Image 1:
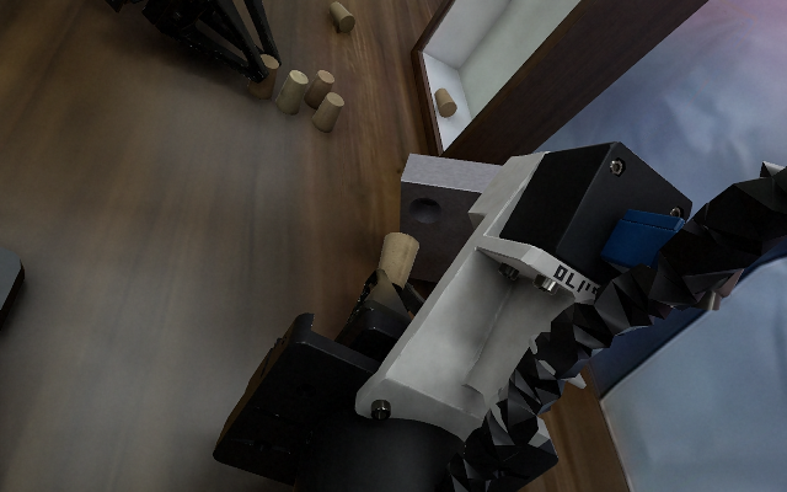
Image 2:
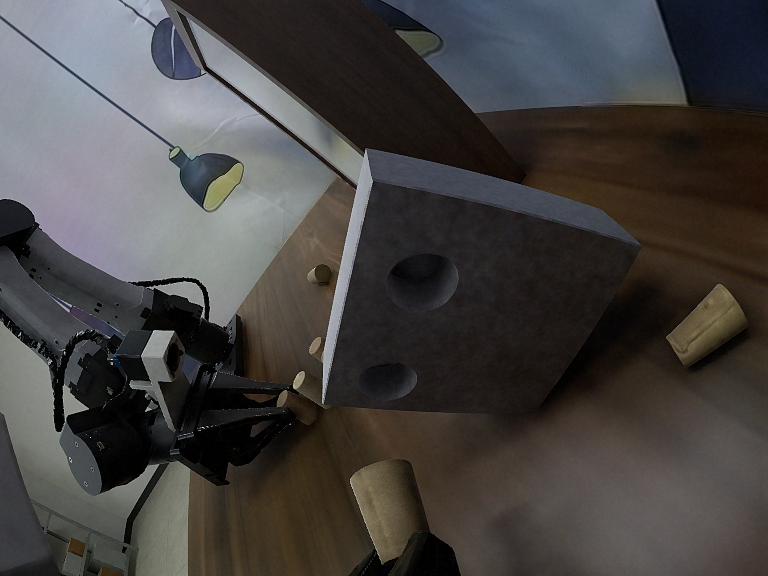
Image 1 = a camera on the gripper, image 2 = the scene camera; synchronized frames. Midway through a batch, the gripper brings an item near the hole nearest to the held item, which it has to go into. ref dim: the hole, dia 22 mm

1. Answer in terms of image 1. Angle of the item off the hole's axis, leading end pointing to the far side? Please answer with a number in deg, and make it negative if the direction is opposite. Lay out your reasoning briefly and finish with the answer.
Leading end at [401, 242]
20 mm back along its center line: [393, 271]
If it were straight, that would be at [394, 267]
The difference has a component of 4.4 px to the far side
At about 1.08 px/mm, that's 4.4 / 1.08 = 4.1 mm
Its back end leans asin(4.1 / 20) = 12° that way, so its leading end points to the near side
Answer: -12
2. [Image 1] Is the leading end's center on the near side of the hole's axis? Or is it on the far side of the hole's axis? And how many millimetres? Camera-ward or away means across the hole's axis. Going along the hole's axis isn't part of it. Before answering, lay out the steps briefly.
Image 1: leading end at [401, 242], hole at [425, 210]
Image 2: leading end at [380, 473], hole at [387, 382]
Let g be the gap along the axis, d the offset away from image 1's camera, and s the offset to the right in image 1
s ≈ -9.0 mm
In image 1 it looks 21.2 mm out along the axis: 0.68 g + 0.73 d + 0.02 s = 21.2
In image 2 it looks -6.0 mm across the axis (right is positive): 0.89 d + 0.45 s = -6.0
Solving: g = 33.8 mm, d = -2.2 mm
Answer: 2.2 mm to the near side
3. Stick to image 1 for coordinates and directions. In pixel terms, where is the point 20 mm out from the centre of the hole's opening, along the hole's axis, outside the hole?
[419, 232]
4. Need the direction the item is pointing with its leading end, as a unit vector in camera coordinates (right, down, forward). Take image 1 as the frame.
[0.25, -0.84, 0.48]
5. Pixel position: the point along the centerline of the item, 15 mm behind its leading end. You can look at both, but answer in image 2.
[394, 514]
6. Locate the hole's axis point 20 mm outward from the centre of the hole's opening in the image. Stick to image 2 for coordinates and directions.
[393, 426]
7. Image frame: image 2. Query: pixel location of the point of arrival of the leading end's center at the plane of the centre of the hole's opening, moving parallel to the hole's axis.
[373, 396]
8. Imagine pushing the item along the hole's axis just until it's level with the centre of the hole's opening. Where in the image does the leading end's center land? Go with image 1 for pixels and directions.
[412, 205]
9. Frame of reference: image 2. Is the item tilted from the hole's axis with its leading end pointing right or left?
Left
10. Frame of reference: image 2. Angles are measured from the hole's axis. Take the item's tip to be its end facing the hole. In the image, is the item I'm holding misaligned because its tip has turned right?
No
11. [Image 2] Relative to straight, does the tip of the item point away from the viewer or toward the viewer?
toward
